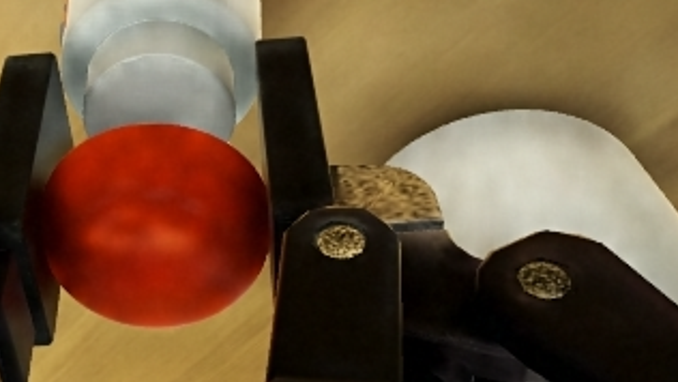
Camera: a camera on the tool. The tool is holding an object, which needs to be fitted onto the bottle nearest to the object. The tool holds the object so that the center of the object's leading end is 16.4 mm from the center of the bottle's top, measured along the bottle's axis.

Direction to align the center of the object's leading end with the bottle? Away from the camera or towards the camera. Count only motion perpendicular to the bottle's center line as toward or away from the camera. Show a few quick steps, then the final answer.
Leading end at (156, 210), bottle at (158, 121)
Gap along the axis ≈ 16.4 mm
Pushed straight on, it lands at (158, 134)
Its miss has a component of 13.5 px away from the camera
Scale that way ≈ 5.57 px/mm
Offset = 13.5 / 5.57 = 2.4 mm
=> towards
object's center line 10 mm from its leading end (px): (153, 266)
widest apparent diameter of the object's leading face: 228 px
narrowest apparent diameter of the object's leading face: 168 px
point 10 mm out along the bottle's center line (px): (156, 165)
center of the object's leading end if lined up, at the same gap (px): (155, 196)
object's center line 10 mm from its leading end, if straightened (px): (154, 265)
